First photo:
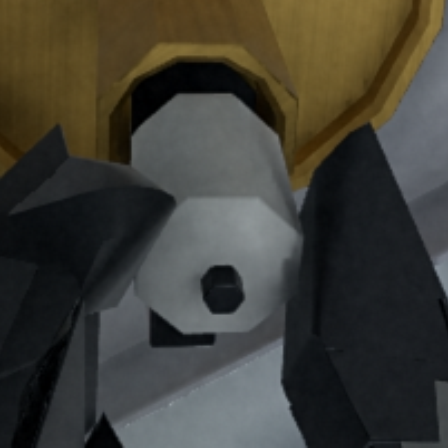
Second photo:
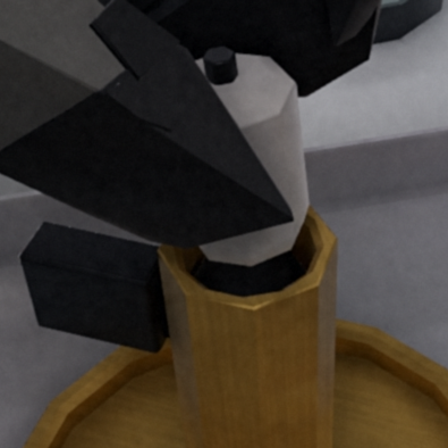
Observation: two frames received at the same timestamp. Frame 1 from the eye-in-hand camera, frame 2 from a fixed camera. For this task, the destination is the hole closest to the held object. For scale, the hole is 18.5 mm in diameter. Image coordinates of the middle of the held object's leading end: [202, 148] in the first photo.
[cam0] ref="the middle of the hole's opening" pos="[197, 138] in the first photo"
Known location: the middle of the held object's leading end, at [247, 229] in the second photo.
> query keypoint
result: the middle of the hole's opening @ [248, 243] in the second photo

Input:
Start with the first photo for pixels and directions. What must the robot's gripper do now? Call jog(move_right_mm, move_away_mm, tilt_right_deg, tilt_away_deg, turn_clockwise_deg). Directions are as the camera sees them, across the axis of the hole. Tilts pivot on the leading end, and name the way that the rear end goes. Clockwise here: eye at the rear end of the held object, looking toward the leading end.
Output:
jog(-0.4, 0.1, 1, -5, 0)
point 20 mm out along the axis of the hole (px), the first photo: [211, 226]
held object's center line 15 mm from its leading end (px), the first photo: [213, 225]
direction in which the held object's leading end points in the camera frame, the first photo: [-0.11, -0.45, 0.89]
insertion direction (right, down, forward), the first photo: [-0.11, -0.37, 0.92]
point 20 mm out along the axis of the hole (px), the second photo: [241, 124]
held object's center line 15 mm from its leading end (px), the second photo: [232, 138]
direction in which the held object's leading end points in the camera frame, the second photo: [0.06, 0.69, 0.72]
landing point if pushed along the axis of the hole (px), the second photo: [248, 245]
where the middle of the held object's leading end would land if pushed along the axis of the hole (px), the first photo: [200, 137]
